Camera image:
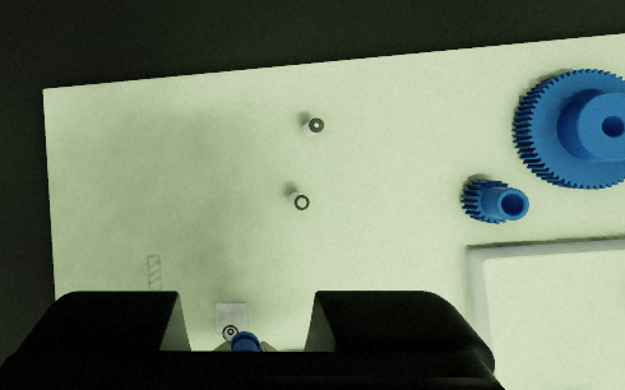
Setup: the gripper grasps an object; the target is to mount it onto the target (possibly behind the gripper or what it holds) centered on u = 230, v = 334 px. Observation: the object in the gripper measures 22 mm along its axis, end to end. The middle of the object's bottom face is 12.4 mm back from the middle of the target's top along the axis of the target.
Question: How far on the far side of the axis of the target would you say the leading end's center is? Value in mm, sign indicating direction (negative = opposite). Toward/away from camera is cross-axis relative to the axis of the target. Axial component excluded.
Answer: -0.8
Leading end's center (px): (244, 347)
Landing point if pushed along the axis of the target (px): (244, 333)
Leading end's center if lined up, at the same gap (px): (229, 347)
